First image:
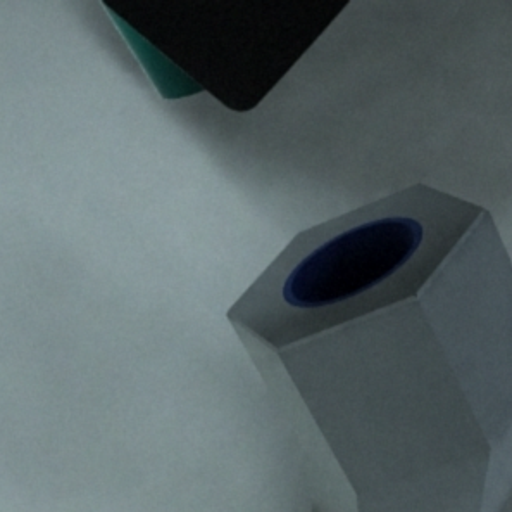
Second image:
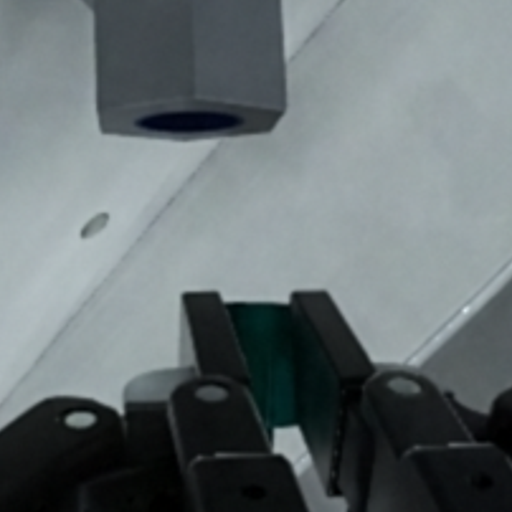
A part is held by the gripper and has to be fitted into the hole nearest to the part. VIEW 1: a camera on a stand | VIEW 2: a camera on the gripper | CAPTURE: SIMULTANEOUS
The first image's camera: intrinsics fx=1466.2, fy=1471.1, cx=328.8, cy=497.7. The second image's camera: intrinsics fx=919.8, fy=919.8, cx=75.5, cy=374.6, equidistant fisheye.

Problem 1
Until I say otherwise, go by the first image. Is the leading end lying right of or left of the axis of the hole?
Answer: left

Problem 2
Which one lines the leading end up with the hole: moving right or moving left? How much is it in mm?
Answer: 4.1 mm right
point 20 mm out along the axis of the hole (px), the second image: (192, 226)
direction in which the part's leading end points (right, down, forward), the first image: [0.41, 0.77, 0.49]
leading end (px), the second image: (254, 303)
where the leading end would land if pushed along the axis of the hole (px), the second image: (249, 123)
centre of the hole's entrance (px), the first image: (351, 261)

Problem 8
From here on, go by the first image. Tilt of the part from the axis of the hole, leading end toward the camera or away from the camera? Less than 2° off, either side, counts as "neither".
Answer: neither

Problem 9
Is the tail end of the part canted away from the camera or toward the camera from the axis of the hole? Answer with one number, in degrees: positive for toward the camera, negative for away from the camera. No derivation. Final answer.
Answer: -1

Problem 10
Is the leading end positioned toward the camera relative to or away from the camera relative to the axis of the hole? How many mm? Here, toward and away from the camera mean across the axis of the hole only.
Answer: 10.8 mm toward
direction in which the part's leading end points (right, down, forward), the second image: [0.01, -1.00, -0.04]
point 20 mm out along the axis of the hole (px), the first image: (287, 133)
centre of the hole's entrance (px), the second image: (189, 122)
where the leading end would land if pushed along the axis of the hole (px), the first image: (340, 304)
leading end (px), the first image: (216, 68)

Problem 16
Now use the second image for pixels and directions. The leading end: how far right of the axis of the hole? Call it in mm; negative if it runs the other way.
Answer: +11.4

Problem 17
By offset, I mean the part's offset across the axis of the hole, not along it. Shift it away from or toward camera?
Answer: Toward

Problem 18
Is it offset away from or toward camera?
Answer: Away
